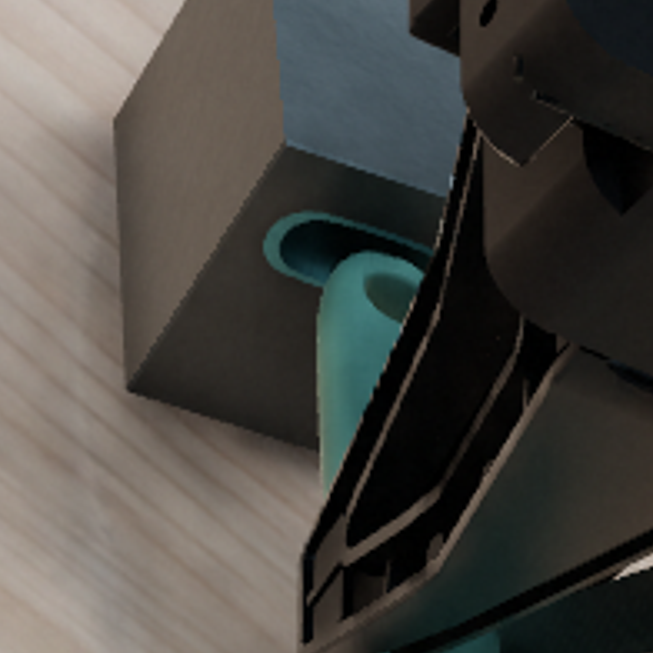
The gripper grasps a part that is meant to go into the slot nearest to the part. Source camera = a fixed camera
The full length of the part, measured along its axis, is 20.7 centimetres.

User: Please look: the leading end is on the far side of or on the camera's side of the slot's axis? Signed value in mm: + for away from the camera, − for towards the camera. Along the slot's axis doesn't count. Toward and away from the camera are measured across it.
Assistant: -1.0

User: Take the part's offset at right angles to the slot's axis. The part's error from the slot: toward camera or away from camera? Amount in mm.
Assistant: Toward camera, 1.0 mm.

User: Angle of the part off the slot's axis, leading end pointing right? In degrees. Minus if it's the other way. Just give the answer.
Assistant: 0
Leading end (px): (381, 265)
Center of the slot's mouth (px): (360, 262)
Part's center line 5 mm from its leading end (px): (384, 297)
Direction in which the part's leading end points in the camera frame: [0.02, -0.69, 0.73]
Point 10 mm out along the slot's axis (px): (367, 328)
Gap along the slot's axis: 2.0 mm
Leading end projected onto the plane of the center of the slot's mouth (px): (379, 252)
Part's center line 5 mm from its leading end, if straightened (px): (384, 298)
